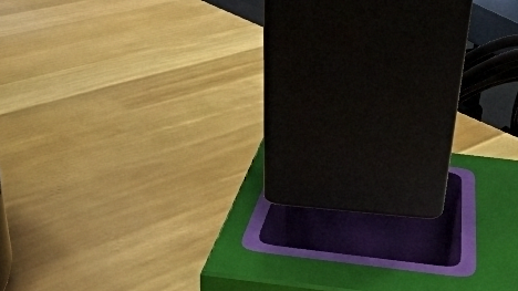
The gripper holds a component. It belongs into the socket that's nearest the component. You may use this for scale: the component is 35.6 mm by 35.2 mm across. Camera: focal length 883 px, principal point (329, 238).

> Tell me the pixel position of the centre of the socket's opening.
(367, 205)

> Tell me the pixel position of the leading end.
(358, 169)

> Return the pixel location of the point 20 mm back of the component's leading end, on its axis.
(364, 83)

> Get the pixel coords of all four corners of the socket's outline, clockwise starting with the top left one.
(290, 154), (462, 173), (461, 268), (255, 243)

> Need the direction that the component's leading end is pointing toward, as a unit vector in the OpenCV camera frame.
[-0.04, 0.81, 0.58]

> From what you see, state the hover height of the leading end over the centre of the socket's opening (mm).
8

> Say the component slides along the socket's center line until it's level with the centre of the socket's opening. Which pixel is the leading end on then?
(355, 202)

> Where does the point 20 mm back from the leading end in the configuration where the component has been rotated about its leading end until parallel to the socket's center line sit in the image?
(366, 81)

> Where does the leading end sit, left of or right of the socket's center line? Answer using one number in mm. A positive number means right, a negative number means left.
-3

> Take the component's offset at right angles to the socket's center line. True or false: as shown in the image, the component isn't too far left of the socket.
False

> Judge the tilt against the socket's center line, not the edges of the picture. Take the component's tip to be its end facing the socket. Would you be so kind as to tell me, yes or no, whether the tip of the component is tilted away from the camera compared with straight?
Yes

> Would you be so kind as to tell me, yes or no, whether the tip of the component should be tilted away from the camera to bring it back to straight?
No

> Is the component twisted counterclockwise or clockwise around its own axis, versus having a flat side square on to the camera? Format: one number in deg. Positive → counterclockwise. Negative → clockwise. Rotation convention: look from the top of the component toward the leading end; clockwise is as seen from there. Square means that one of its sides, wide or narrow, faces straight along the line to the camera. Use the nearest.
-2

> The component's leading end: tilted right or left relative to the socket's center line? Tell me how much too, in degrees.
1° right

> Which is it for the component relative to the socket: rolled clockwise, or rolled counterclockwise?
Counterclockwise

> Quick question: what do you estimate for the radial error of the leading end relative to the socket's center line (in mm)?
3
